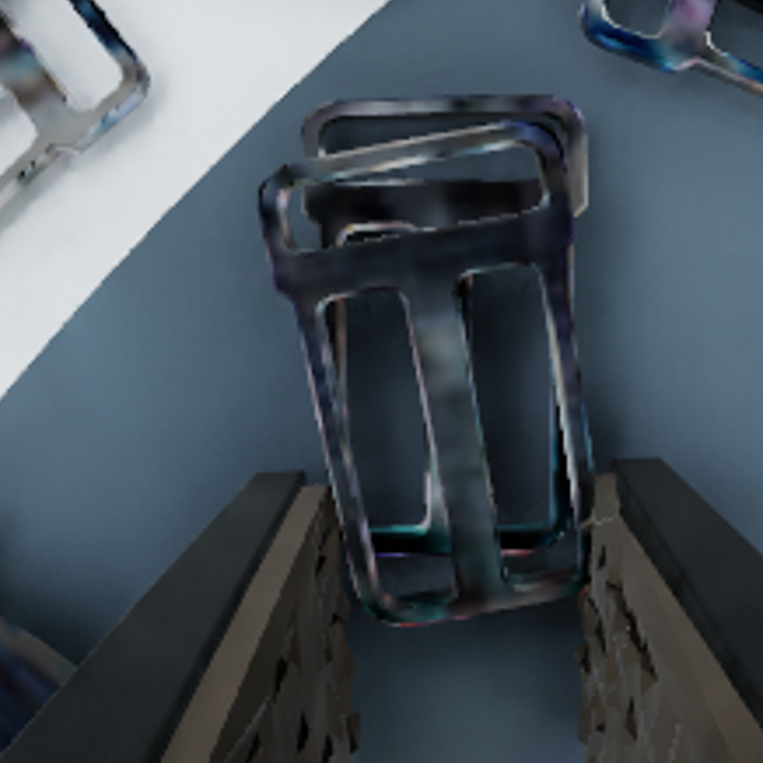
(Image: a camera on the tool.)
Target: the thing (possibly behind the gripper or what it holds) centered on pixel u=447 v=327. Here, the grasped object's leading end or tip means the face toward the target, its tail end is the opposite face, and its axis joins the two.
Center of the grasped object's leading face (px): [447, 382]
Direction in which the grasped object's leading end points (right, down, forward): [-0.01, -0.28, 0.96]
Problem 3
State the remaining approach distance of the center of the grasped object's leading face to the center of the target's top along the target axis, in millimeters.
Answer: Can't tell exactly from nearly end-on: about 0 to 11 mm. A side view would settle it.
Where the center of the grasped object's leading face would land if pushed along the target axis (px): [447, 380]
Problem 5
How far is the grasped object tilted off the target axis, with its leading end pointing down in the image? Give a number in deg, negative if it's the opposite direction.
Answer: -5
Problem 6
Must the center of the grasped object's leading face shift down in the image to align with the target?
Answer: No
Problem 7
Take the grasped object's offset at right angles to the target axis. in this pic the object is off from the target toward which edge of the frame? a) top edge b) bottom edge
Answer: b
